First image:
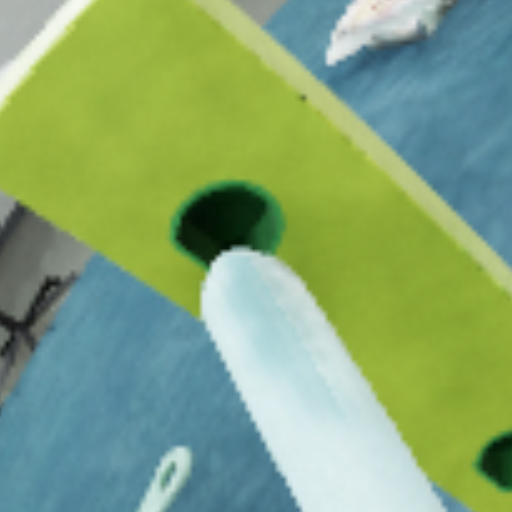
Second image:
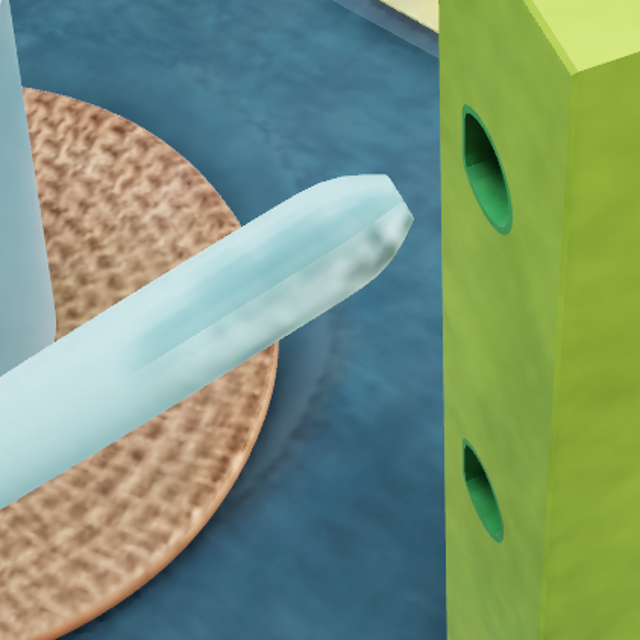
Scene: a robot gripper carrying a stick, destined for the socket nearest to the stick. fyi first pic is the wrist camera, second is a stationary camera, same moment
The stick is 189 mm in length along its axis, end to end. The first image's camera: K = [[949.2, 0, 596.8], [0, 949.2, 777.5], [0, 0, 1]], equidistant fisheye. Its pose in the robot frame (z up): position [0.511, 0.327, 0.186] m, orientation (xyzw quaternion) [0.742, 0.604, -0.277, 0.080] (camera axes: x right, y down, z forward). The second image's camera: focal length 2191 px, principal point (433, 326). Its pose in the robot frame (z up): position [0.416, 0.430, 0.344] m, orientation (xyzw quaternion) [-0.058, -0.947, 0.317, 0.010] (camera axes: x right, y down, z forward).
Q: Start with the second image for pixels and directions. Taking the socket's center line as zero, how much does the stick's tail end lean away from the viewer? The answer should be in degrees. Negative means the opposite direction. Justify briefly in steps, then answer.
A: If it were straight, the stick would be seen about 77° from end-on
It's seen about 92° from end-on
Its tail end leans 92 - 77 = 15° away from the viewer, so its leading end points toward the viewer
=> +15
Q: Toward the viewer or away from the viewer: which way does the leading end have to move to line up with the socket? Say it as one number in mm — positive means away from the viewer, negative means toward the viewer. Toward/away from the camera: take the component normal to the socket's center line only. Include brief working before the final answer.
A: The second image: leading end at (400, 197), socket at (483, 169)
The first image: leading end at (231, 267), socket at (226, 232)
Let g be the gap along the axis, d the offset away from the second image's camera, and s the offset downward in the second image
s ≈ -0.1 mm
In the second image it looks 11.0 mm out along the axis: 0.96 g + 0.27 d = 11.0
In the first image it looks 5.3 mm out along the axis: 0.44 g + 0.9 d = 5.3
Solving: g = 11.4 mm, d = 0.3 mm
=> -0.3
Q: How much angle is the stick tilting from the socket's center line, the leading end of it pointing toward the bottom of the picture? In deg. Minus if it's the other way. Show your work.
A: Leading end at (400, 197)
50 mm back along its center line: (66, 402)
If it were straight, that would be at (19, 327)
The difference has a component of 88.3 px toward the bottom of the picture
At about 8.05 px/mm, that's 88.3 / 8.05 = 11.0 mm
Its tail end leans asin(11.0 / 50) = 13° that way, so its leading end points toward the top of the picture
=> -13
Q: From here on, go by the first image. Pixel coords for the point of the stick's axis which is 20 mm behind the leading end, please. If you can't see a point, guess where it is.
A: (283, 358)
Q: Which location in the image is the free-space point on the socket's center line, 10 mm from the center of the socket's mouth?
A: (231, 261)
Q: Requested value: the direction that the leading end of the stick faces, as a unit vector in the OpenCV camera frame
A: [-0.52, -0.85, 0.13]
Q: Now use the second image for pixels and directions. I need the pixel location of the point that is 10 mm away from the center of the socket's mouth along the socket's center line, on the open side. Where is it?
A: (411, 194)
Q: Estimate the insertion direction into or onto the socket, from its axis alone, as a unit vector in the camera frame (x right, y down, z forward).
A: [0.92, -0.33, 0.23]
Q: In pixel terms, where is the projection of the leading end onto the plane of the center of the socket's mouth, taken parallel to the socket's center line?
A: (482, 169)
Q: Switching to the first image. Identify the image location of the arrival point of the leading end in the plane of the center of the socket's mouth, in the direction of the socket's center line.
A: (226, 234)
